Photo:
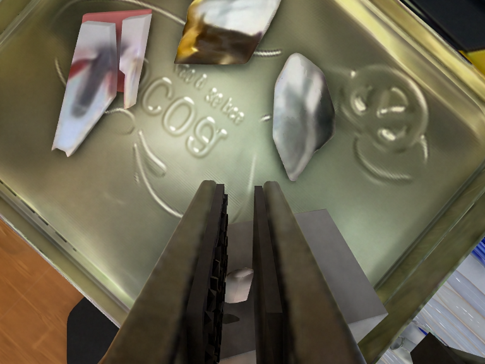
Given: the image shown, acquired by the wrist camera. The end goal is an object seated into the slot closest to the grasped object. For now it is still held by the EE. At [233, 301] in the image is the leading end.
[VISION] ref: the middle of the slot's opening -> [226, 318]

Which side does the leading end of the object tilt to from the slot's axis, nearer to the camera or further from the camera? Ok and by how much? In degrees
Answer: 0°

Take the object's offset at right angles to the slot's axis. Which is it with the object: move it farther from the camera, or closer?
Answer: Move it farther from the camera, 2 mm.

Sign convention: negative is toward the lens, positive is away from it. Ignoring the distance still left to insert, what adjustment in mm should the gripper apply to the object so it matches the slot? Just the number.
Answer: 2

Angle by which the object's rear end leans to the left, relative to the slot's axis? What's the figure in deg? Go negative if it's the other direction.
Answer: 0
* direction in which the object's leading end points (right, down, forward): [-0.14, 0.70, 0.70]
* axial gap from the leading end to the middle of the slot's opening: 0.016 m
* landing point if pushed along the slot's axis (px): [227, 324]
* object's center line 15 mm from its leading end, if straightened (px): [240, 274]
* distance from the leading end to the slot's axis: 0.002 m
